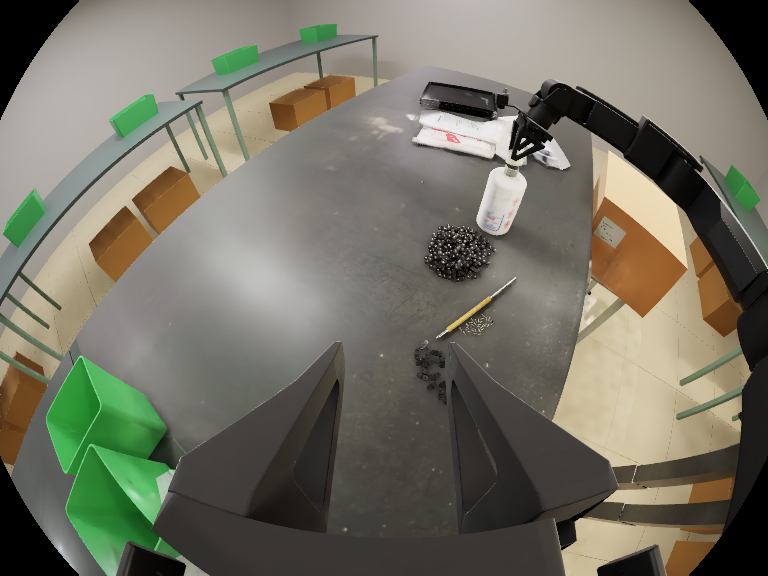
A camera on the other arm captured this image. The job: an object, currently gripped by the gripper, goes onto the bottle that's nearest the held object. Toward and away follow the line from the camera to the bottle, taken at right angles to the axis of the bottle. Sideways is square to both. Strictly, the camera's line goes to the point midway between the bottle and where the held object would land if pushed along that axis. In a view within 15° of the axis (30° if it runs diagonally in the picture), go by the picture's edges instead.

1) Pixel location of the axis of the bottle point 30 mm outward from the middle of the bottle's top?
(515, 155)

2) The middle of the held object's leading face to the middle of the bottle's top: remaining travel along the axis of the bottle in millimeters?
Hard to tell at this size: probably 0 to 65 mm. A closer look would help.

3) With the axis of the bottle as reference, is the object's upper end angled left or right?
left

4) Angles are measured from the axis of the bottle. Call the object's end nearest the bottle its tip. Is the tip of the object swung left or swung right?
It's swung right.

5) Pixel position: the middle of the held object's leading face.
(514, 162)

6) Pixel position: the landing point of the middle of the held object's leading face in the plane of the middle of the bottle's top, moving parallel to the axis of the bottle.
(513, 165)

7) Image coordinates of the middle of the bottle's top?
(512, 166)

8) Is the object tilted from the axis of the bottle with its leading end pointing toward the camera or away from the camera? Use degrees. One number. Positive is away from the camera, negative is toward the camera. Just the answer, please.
-6

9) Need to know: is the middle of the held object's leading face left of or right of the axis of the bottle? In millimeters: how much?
Can't tell exactly from this view: somewhere between 7.0 mm left and 3.0 mm right. I'd look again from closer, or from another side.

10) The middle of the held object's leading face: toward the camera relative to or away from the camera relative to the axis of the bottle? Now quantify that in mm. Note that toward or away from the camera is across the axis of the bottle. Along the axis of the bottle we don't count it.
Can't tell exactly from this view: somewhere between 0.0 mm and 21.0 mm away. I'd look again from closer, or from another side.

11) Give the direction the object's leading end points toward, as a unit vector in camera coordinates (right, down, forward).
[0.10, 0.66, 0.75]
